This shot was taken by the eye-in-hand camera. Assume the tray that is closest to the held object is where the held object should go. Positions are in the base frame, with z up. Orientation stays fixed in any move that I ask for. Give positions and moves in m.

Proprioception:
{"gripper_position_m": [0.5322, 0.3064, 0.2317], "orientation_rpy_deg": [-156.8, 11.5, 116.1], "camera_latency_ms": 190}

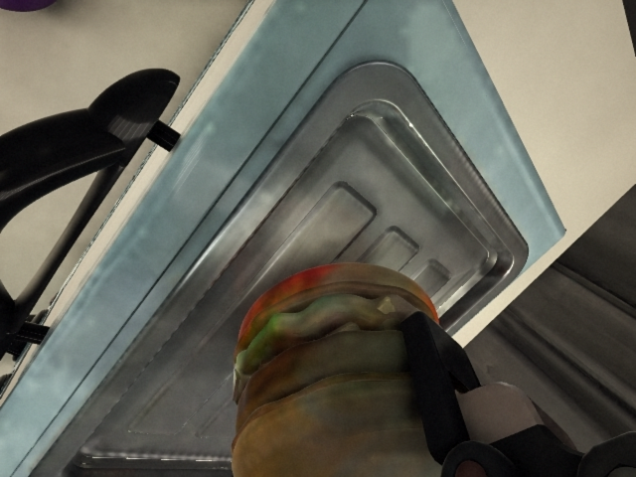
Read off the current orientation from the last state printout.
[-156.8, 11.5, 116.1]

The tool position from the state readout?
[0.5322, 0.3064, 0.2317]

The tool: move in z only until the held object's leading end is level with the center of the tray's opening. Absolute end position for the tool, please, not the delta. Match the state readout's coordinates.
[0.5322, 0.3064, 0.2218]
